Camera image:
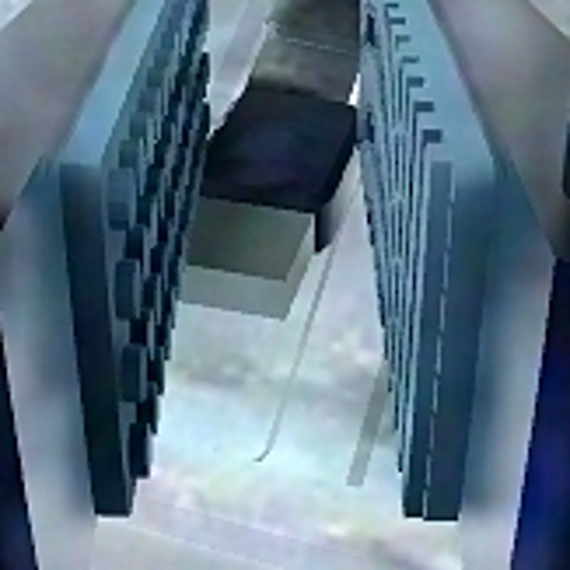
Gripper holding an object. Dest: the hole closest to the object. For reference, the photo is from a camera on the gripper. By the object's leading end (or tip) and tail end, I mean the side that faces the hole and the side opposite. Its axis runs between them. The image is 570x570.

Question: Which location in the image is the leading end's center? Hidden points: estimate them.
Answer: (266, 226)
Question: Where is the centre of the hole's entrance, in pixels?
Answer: (224, 288)
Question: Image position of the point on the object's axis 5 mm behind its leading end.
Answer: (265, 184)
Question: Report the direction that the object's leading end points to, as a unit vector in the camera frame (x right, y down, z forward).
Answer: [0.00, 0.75, 0.66]
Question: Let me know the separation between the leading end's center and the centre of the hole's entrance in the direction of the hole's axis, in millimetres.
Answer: 7.7
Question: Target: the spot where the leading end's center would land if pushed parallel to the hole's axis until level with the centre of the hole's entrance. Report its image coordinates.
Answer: (267, 268)
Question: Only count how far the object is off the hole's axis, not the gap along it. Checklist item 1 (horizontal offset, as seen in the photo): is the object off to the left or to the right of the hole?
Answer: Right
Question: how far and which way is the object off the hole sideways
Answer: 4.5 mm right
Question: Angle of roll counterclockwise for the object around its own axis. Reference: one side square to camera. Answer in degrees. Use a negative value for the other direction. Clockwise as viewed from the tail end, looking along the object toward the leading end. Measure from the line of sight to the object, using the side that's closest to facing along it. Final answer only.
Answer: -17
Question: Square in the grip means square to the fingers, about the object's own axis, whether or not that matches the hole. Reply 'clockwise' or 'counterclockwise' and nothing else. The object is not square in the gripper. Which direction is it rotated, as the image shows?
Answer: clockwise
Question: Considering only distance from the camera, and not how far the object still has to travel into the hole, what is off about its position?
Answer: It is too far from the camera
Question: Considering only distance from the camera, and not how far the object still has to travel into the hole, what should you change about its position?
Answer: Move it closer to the camera
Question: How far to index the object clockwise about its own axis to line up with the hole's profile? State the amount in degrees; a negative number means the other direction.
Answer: 1
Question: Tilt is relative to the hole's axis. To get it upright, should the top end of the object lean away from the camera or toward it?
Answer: toward
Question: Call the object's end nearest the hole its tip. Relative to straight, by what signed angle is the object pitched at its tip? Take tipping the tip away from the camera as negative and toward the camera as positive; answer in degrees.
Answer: +20°
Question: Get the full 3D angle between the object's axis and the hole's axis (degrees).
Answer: 20
